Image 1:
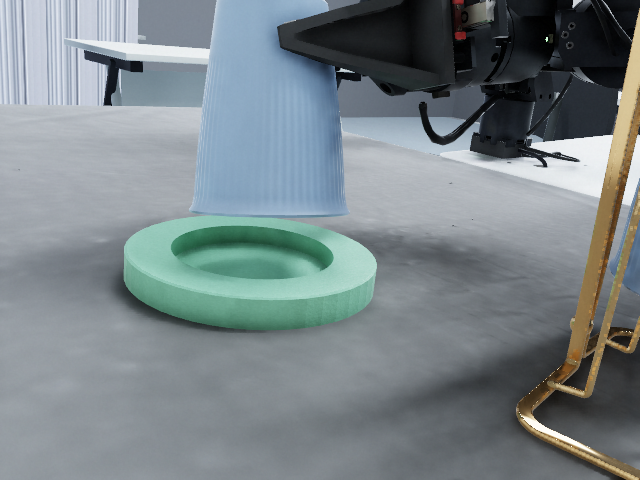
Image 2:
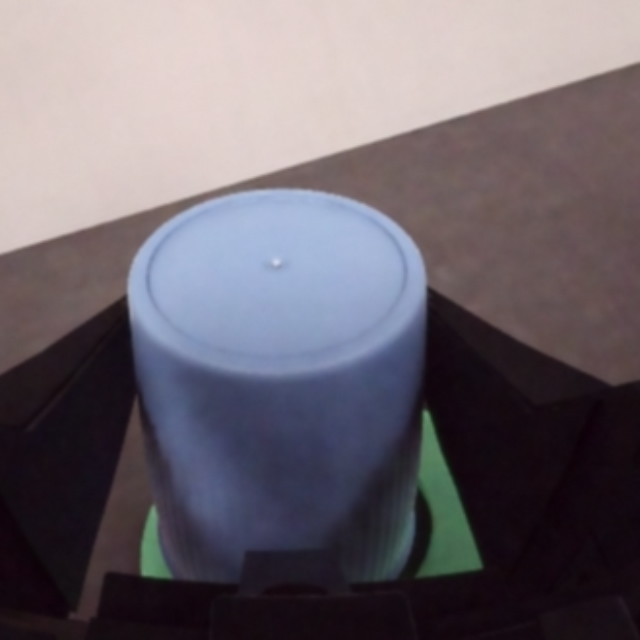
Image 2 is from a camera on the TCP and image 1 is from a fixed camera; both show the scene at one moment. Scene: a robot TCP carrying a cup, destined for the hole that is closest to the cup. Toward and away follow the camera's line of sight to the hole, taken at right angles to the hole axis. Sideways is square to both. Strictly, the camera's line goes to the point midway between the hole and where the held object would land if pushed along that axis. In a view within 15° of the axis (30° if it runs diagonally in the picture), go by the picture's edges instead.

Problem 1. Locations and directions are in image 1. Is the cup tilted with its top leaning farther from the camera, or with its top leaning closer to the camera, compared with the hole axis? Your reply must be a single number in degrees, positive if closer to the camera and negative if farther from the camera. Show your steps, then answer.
If it were straight, the cup would be seen about 74° from end-on
It's seen about 86° from end-on
Its top leans 86 - 74 = 12° farther from the camera, so its lower end points closer to the camera
Answer: -12

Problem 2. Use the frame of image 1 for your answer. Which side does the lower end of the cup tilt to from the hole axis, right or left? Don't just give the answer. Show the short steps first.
Lower end at (270, 213)
50 mm back along its center line: (270, 117)
If it were straight, that would be at (277, 118)
The difference has a component of 6.9 px left
At about 1.95 px/mm, that's 6.9 / 1.95 = 3.5 mm
Its top leans asin(3.5 / 50) = 4° that way, so its lower end points right
Answer: Right

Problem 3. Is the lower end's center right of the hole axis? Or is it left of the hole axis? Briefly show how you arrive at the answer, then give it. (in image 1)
Lower end at (270, 213), hole at (253, 249)
Gap along the axis ≈ 21.2 mm
Pushed straight in, it lands at (267, 251)
Its miss has a component of 13.9 px right
Scale that way ≈ 1.86 px/mm
Offset = 13.9 / 1.86 = 7.5 mm
Answer: Right

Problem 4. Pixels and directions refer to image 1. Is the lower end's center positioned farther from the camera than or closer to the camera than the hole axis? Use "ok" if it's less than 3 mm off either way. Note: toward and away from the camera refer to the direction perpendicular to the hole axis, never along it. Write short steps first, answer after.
Image 1: lower end at (270, 213), hole at (253, 249)
Image 2: lower end at (285, 516), hole at (310, 525)
Let g be the gap along the axis, d the offset away from image 1's camera, and s the offset to the right in image 1
s ≈ 7.4 mm
In image 1 it looks 19.8 mm out along the axis: 0.95 g + 0.32 d = 19.8
In image 2 it looks 6.4 mm out along the axis: 0.48 g - 0.64 d - 0.6 s = 6.4
Solving: g = 21.2 mm, d = -1.0 mm
Answer: ok

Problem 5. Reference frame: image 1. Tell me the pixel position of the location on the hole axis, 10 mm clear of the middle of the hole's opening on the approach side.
(254, 231)

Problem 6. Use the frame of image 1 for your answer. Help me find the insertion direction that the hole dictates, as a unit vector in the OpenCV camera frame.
[-0.10, 0.95, 0.30]

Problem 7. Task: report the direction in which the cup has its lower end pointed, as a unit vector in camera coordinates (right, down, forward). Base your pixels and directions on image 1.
[-0.01, 0.99, 0.10]

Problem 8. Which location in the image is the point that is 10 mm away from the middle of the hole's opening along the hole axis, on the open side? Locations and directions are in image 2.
(305, 514)

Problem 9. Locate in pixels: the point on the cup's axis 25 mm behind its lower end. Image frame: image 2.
(284, 480)

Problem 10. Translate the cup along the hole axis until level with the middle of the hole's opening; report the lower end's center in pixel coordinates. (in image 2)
(299, 541)
